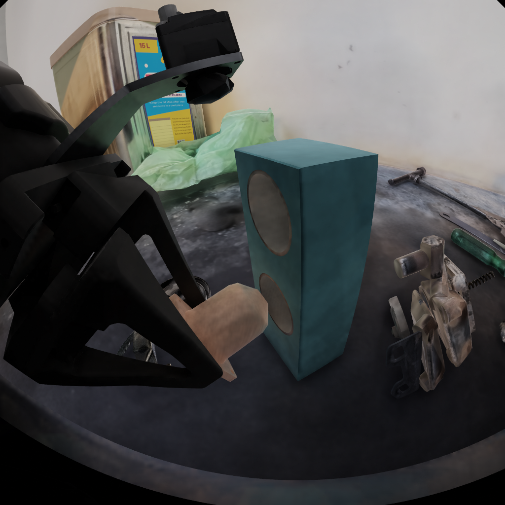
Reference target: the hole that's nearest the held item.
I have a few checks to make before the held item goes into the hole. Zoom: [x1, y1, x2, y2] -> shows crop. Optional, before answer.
[150, 240, 300, 390]
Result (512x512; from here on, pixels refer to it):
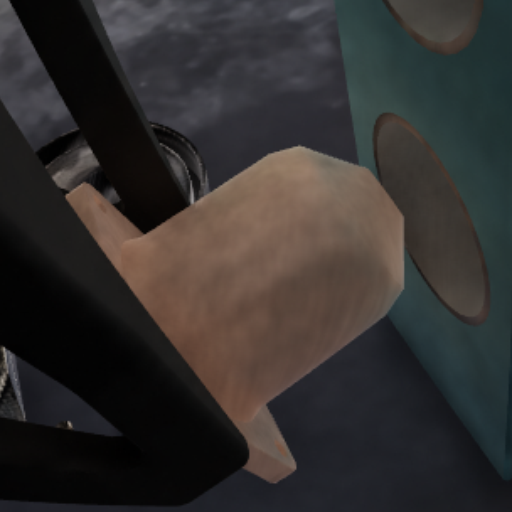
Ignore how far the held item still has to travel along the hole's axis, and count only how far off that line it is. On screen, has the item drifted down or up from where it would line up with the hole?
Up
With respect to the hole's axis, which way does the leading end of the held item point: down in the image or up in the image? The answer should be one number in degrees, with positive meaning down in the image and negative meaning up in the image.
-12.0
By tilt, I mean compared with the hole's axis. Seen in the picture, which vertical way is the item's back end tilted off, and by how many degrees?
Down, 12.0°
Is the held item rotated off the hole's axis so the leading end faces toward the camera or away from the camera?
toward
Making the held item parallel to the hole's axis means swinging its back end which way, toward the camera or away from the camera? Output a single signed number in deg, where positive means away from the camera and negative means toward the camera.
-14.5
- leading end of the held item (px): (385, 192)
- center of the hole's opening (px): (427, 221)
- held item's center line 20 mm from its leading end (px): (280, 268)
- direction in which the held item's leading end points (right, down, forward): [0.81, -0.58, 0.10]
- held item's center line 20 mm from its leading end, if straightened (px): (266, 243)
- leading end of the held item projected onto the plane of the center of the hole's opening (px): (409, 182)
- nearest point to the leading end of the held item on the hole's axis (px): (403, 232)
